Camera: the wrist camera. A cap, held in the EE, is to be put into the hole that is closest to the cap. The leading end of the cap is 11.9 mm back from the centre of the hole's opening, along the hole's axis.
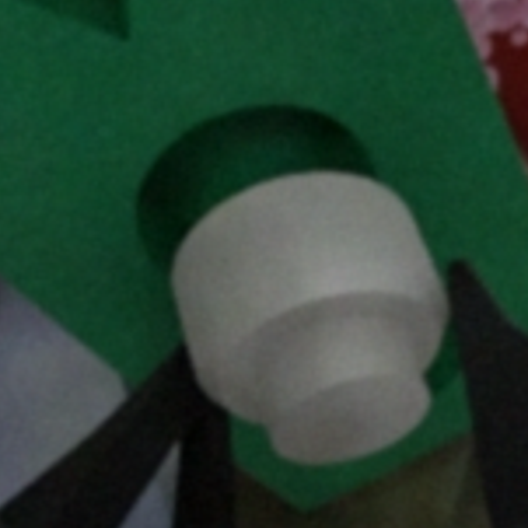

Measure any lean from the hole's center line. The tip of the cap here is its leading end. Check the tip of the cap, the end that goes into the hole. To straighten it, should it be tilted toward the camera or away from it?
Away from it

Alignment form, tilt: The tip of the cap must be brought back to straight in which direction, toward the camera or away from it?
The tip must be brought back 4° away from the camera.

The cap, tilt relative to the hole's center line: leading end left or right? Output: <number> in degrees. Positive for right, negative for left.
+2

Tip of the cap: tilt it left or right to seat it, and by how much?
Left by 2°

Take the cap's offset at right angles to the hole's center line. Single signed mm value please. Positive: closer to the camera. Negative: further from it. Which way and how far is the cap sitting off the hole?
-5

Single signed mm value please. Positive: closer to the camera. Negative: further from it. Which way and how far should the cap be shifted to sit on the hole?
5
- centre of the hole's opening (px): (259, 209)
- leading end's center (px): (297, 265)
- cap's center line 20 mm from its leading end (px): (327, 355)
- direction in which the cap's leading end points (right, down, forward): [-0.24, -0.65, 0.72]
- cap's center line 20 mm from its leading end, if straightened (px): (329, 350)
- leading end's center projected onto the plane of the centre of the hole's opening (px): (280, 221)
